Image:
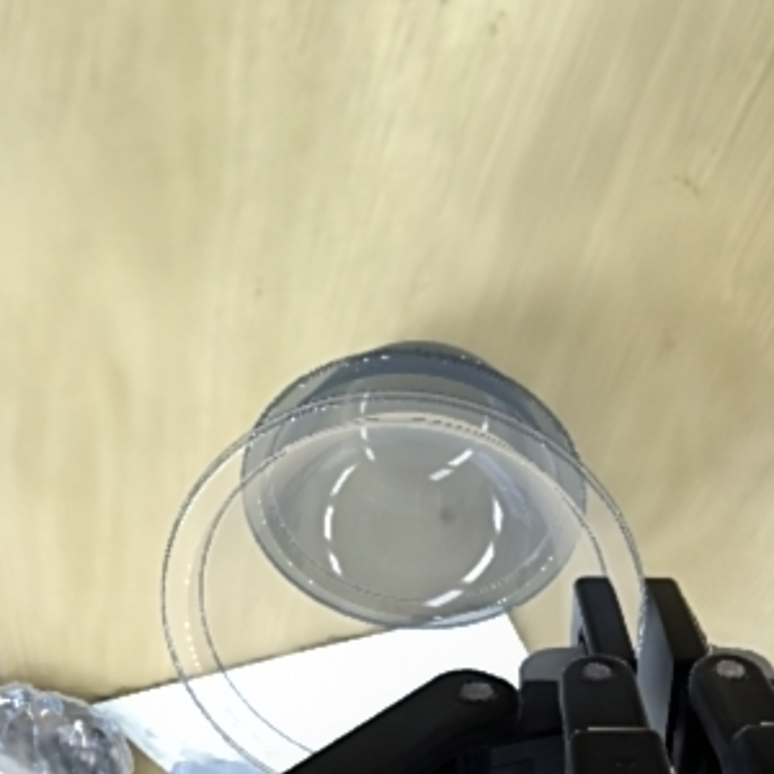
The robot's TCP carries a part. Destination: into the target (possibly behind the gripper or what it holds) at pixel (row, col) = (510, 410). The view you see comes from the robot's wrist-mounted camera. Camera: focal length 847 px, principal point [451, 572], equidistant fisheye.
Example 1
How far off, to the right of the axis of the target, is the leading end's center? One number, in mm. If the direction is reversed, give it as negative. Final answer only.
1.9

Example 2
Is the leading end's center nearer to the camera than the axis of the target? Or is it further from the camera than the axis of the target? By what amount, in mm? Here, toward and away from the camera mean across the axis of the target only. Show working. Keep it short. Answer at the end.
Leading end at [415, 522], target at [410, 510]
Gap along the axis ≈ 19.4 mm
Pushed straight in, it lands at [422, 477]
Its miss has a component of 34.0 px nearer to the camera
Scale that way ≈ 2.91 px/mm
Offset = 34.0 / 2.91 = 11.7 mm
=> Nearer, 11.7 mm

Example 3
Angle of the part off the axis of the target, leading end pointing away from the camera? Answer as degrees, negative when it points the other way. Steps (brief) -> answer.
Leading end at [415, 522]
50 mm back along its center line: [400, 627]
If it were straight, that would be at [395, 674]
The difference has a component of 41.5 px nearer to the camera
At about 3.29 px/mm, that's 41.5 / 3.29 = 12.6 mm
Its rear end leans asin(12.6 / 50) = 15° that way, so its leading end points further from the camera
=> 15
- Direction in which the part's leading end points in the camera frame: [0.03, -0.47, 0.88]
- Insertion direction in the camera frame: [0.05, -0.67, 0.74]
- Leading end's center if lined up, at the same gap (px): [403, 556]
